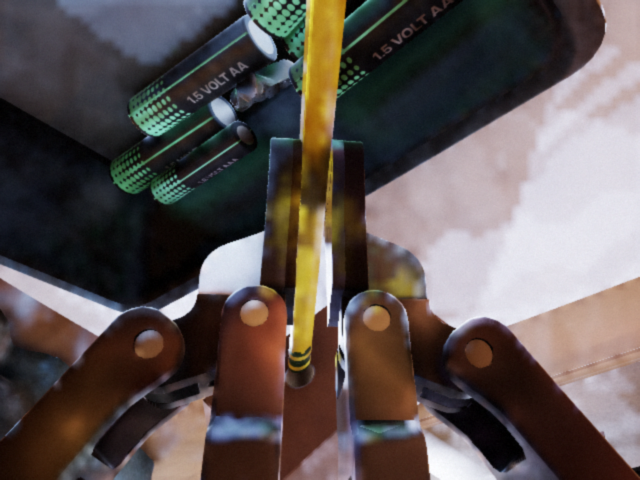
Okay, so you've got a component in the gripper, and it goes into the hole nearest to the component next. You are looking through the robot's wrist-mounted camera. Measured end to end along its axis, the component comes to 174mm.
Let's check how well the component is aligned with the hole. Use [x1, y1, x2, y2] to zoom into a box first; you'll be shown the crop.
[240, 300, 340, 400]
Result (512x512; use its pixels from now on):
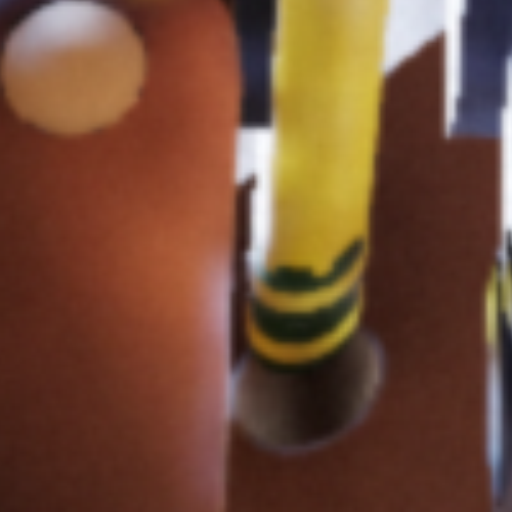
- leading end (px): (306, 337)
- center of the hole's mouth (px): (307, 382)
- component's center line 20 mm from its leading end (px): (318, 177)
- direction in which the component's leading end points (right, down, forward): [-0.06, 0.66, 0.75]
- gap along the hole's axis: 3 mm
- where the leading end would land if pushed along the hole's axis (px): (305, 358)

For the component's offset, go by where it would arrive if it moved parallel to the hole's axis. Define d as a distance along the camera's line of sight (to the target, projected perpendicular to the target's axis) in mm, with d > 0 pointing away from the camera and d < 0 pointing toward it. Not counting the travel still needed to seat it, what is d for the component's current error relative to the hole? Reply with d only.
2

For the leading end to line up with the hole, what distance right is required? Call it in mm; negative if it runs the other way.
0

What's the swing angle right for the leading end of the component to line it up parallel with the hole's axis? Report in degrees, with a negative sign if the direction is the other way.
0

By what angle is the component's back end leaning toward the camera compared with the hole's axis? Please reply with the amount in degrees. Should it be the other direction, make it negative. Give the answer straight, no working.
3

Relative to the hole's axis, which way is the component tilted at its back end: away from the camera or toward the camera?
toward
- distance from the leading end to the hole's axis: 2 mm
